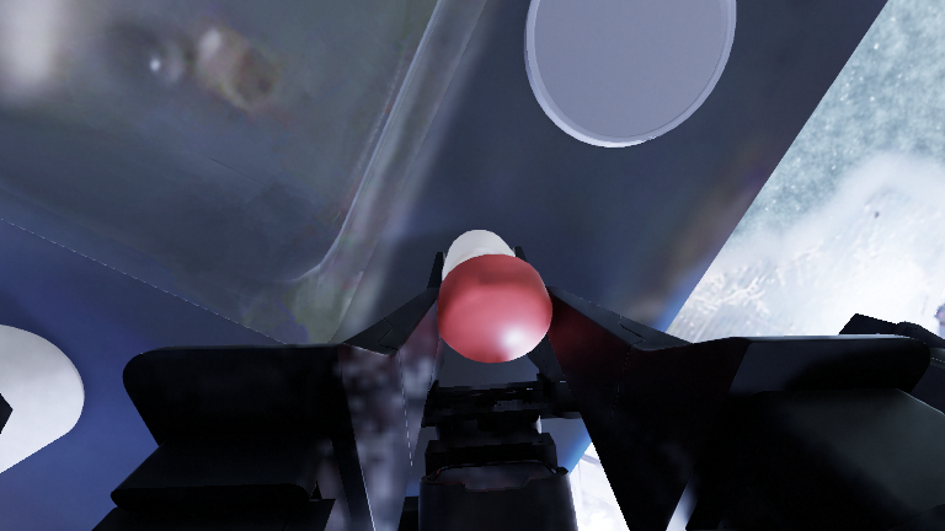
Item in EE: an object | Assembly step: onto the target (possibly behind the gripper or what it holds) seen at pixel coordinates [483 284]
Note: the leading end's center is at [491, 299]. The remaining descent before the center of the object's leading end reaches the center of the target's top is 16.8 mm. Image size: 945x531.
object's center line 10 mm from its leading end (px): [494, 316]
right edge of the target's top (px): [520, 276]
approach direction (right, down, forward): [-0.01, -0.20, 0.98]
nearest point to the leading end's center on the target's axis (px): [485, 295]
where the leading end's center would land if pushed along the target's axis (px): [488, 287]
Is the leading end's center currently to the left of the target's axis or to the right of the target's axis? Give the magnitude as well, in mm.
2 mm right
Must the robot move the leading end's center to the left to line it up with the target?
yes
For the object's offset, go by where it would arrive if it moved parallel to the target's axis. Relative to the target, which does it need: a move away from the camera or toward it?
toward
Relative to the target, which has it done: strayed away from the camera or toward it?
away
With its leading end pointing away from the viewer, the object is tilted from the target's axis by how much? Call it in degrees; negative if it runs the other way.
-22
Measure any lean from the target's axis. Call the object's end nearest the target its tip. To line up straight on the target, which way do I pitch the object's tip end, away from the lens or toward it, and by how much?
Away from the lens, 22°
